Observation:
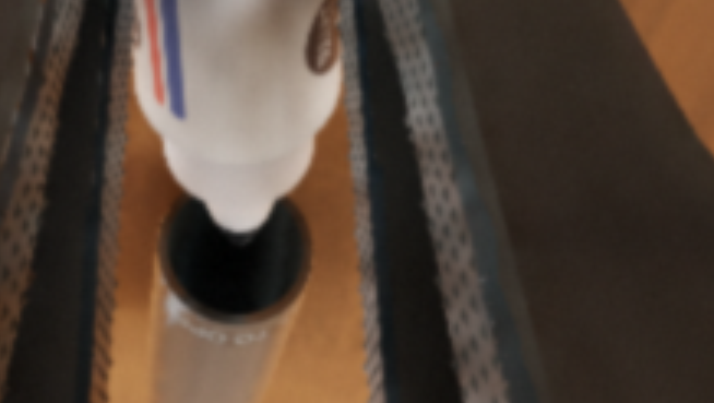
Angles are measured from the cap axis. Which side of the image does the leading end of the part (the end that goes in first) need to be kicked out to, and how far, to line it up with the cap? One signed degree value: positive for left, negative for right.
6°
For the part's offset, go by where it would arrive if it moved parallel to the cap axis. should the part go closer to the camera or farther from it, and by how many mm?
farther from the camera, 1.6 mm
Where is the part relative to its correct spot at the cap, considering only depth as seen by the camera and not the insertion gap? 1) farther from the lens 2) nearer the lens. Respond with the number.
2
